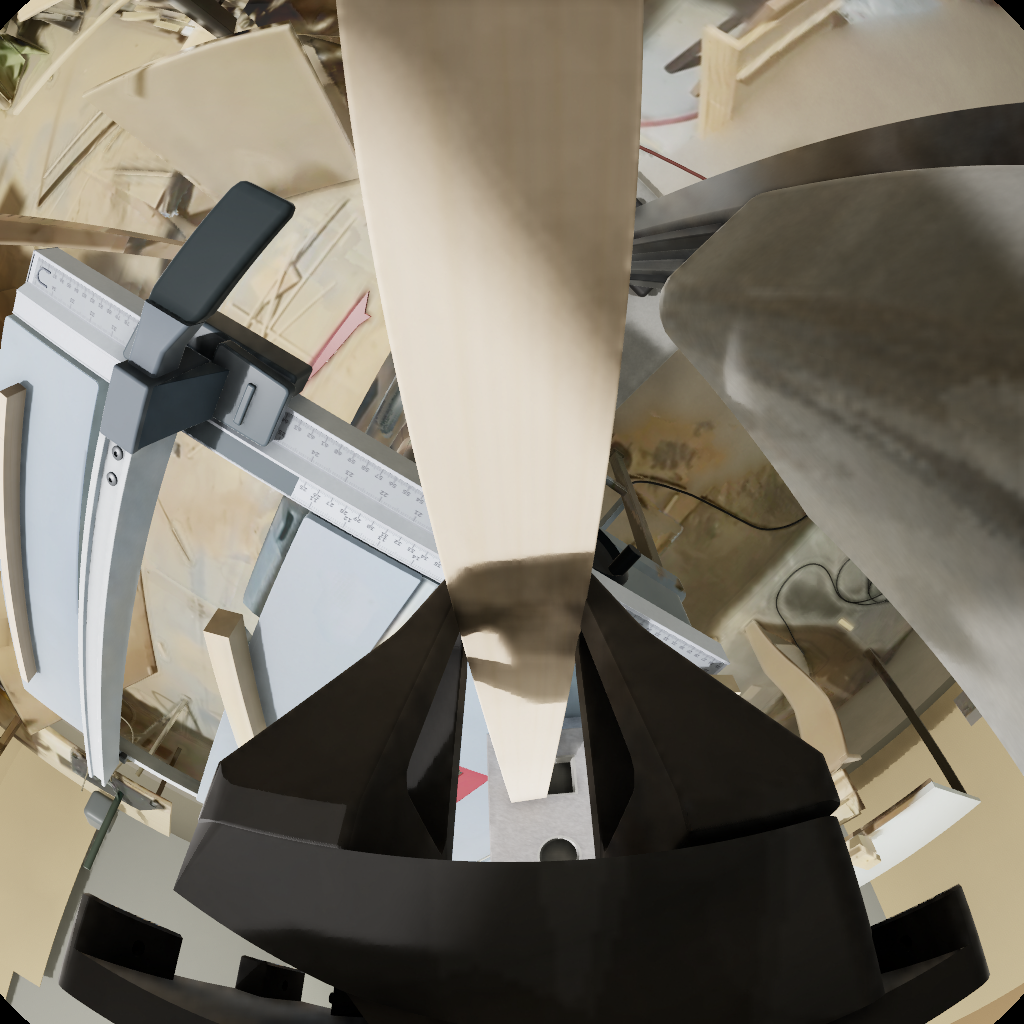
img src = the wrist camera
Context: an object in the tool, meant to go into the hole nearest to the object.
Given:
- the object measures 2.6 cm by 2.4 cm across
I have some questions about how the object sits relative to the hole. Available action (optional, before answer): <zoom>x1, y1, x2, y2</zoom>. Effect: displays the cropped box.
<zoom>450, 720, 590, 860</zoom>
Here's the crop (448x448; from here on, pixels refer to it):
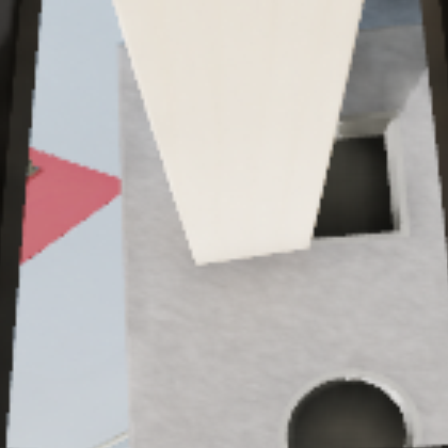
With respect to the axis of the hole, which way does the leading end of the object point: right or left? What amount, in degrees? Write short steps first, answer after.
Leading end at (244, 207)
50 mm back along its center line: (242, 169)
If it were straight, that would be at (239, 174)
The difference has a component of 2.7 px right
At about 5.05 px/mm, that's 2.7 / 5.05 = 0.5 mm
Its back end leans asin(0.5 / 50) = 1° that way, so its leading end points left
Answer: left, 1°
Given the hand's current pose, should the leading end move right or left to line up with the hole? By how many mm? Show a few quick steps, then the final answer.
Leading end at (244, 207), hole at (331, 179)
Gap along the axis ≈ 0.4 mm
Pushed straight in, it lands at (244, 207)
Its miss has a component of 87.2 px left
Scale that way ≈ 4.38 px/mm
Offset = 87.2 / 4.38 = 19.9 mm
Answer: right, 19.9 mm
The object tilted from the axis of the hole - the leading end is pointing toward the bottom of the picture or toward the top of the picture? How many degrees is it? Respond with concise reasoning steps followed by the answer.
Leading end at (244, 207)
50 mm back along its center line: (242, 169)
If it were straight, that would be at (239, 174)
The difference has a component of 4.4 px toward the top of the picture
At about 4.75 px/mm, that's 4.4 / 4.75 = 0.9 mm
Its back end leans asin(0.9 / 50) = 1° that way, so its leading end points toward the bottom of the picture
Answer: down, 1°
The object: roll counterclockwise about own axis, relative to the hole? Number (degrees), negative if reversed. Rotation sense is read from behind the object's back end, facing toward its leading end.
6
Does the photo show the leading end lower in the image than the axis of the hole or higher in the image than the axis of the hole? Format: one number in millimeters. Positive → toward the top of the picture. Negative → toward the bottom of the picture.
-6.3
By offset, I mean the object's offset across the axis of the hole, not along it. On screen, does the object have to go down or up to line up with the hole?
Up
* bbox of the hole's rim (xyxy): [262, 117, 401, 241]
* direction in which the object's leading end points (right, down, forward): [0.04, 0.66, 0.75]
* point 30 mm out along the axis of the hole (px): (336, 158)
